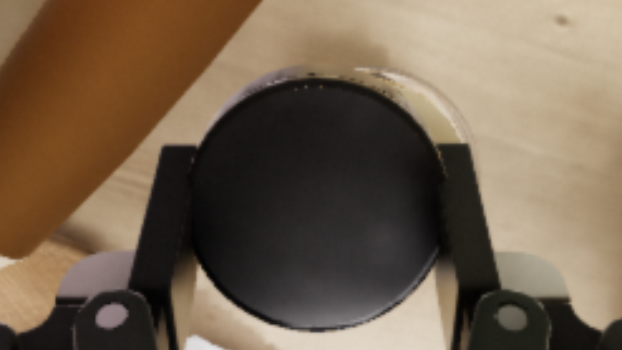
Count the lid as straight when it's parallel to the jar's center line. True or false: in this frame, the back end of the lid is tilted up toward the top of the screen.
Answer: False

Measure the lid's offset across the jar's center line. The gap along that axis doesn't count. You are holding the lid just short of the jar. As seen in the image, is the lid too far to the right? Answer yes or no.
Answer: No

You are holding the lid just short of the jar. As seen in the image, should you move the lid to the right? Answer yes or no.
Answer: Yes
